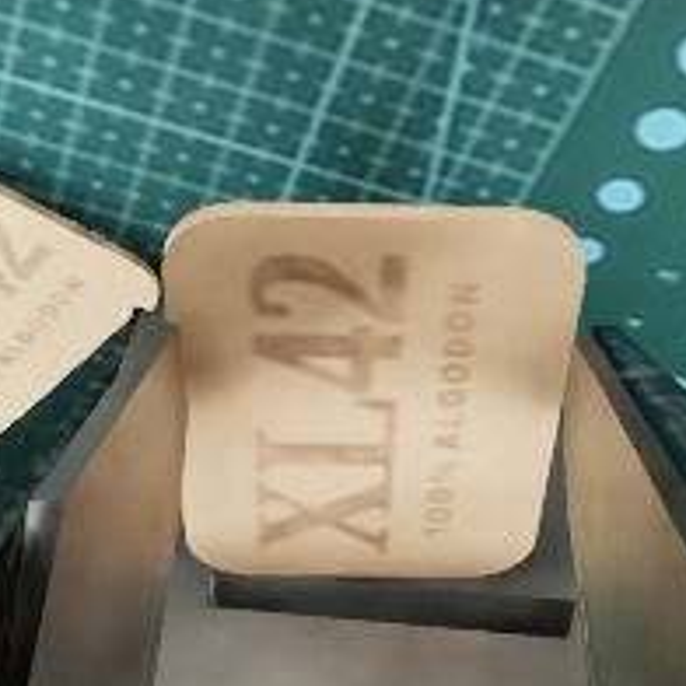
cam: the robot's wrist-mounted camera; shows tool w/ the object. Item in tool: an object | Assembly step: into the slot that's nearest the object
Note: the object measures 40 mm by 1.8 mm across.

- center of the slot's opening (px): (392, 603)
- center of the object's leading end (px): (359, 569)
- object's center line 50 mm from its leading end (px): (374, 278)
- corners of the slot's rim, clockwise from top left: (213, 568), (576, 600), (576, 639), (205, 606)
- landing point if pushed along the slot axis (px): (359, 575)
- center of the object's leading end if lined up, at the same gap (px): (393, 597)

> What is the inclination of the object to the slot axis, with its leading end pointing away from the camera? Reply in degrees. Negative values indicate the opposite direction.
-2

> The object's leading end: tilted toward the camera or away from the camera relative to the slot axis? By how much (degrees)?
toward, 2 deg

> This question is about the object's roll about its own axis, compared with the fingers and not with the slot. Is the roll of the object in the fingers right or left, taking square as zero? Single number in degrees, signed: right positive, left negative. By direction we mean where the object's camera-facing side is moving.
1

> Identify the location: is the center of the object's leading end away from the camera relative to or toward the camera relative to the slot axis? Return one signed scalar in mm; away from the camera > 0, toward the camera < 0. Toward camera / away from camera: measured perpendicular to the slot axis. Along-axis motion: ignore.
3.5

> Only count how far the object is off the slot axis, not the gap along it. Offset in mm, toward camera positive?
-3.5 mm

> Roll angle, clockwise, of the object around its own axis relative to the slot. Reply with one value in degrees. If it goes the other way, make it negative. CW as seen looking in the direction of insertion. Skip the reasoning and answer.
-5

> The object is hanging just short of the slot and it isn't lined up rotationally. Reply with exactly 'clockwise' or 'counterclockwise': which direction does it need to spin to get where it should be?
clockwise

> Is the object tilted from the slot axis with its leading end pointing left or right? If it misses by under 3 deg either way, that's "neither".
neither
